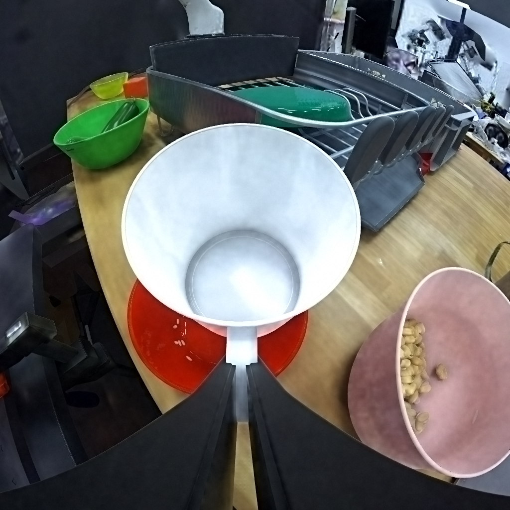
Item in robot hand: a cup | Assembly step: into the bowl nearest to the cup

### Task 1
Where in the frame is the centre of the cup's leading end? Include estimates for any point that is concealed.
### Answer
x=242, y=281

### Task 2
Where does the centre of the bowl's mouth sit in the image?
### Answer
x=215, y=304

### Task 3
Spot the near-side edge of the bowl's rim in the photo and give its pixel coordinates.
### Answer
x=224, y=393

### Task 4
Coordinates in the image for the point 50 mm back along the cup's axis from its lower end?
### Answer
x=241, y=243

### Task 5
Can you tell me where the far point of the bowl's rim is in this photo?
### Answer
x=211, y=236

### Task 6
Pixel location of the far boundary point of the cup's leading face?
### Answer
x=236, y=232

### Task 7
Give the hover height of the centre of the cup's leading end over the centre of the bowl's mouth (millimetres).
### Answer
9.3 mm

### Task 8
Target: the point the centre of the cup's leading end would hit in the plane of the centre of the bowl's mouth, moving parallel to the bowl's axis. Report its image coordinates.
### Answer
x=242, y=289

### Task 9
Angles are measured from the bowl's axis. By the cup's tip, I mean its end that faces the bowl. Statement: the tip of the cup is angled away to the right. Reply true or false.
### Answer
true

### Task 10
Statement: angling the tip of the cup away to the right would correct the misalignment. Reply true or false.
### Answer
false

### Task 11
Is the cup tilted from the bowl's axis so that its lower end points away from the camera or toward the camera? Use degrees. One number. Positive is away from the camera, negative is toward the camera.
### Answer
12

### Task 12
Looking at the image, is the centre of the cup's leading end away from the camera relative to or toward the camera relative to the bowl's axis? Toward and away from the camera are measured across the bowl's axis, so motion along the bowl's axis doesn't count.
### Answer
Away
